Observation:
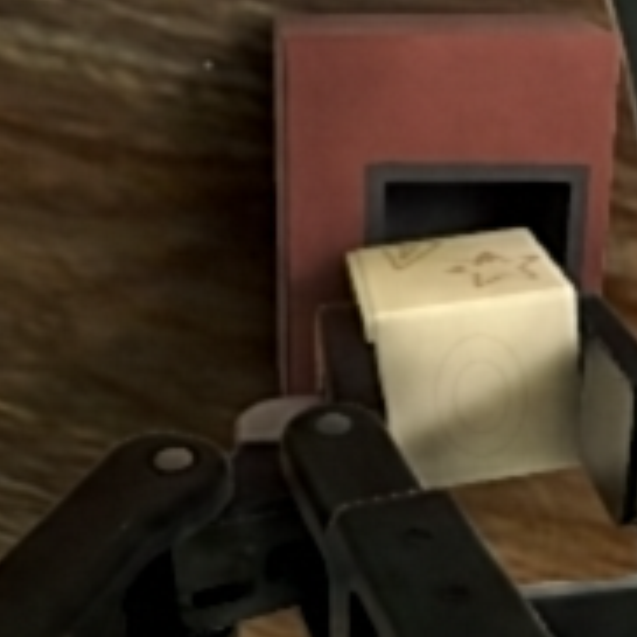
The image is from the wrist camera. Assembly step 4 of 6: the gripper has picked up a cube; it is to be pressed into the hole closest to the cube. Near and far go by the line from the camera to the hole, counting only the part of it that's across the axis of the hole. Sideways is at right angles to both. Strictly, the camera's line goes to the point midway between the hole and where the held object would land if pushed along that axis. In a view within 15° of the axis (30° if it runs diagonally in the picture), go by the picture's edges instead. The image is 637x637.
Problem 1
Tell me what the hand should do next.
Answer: Twist the cube 8 deg clockwise, as seen from its back end. Shift the cube 8.2 mm to the right and 4.2 mm nearer to the camera. Then push it straight in.
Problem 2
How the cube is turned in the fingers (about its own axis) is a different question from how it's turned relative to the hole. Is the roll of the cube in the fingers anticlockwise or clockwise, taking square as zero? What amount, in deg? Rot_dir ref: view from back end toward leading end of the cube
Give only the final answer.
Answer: 7 deg anticlockwise
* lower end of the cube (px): (446, 318)
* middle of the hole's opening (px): (475, 270)
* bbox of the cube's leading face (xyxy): [345, 220, 540, 411]
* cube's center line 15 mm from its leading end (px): (462, 357)
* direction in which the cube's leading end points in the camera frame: [-0.03, -0.33, 0.94]
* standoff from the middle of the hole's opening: 1.9 mm
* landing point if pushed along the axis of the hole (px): (444, 314)
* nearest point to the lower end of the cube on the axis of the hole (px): (478, 274)
